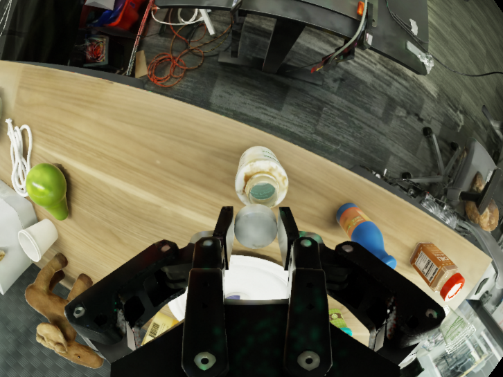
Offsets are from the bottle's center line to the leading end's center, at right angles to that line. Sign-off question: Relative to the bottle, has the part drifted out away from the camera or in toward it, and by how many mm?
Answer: Out away from the camera, 11.8 mm

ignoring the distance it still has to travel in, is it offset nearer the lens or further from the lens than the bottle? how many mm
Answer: further from the lens, 11.8 mm

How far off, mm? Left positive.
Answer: 6.6 mm

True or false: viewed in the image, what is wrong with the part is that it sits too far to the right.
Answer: False
